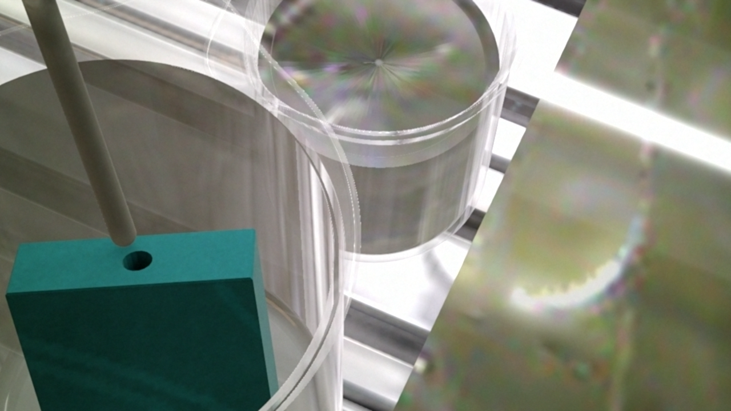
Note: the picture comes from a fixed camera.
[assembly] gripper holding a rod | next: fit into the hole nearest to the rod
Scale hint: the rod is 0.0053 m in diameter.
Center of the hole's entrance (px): [137, 260]
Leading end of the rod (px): [126, 241]
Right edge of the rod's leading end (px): [137, 238]
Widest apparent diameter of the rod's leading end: 24 px
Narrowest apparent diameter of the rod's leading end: 18 px
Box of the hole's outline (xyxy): [122, 250, 152, 270]
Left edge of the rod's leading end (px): [114, 244]
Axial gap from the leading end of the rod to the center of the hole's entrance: 1 mm
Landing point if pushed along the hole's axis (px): [127, 246]
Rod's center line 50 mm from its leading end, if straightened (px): [79, 34]
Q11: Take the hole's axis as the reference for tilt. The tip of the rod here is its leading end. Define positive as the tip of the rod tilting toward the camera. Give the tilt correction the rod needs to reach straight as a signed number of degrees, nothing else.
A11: 12
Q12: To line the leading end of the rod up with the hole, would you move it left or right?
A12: Right
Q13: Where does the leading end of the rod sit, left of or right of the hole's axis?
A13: Left
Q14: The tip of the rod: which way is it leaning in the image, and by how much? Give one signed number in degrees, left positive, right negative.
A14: -4°
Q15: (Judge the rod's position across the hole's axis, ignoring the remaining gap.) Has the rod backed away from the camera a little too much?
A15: Yes
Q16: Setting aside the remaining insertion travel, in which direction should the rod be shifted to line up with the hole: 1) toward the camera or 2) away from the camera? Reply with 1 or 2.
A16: 1
